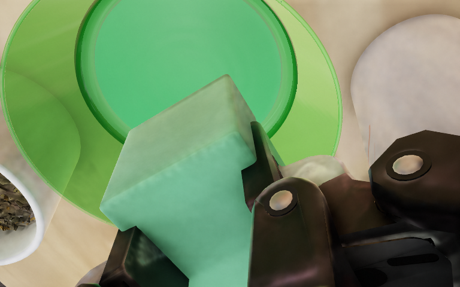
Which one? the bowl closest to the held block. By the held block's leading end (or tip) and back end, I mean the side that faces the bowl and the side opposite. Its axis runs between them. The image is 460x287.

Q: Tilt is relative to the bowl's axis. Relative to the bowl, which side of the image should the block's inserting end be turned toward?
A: Right
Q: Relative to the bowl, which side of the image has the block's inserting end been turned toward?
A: Left
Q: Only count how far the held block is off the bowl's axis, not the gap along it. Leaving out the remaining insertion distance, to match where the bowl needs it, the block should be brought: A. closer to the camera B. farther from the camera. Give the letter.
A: A
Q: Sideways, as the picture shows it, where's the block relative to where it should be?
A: Too far right
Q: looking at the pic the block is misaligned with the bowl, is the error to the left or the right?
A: to the right
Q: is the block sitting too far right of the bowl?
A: yes
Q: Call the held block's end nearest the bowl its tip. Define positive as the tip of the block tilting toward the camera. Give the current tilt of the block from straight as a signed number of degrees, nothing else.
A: -9
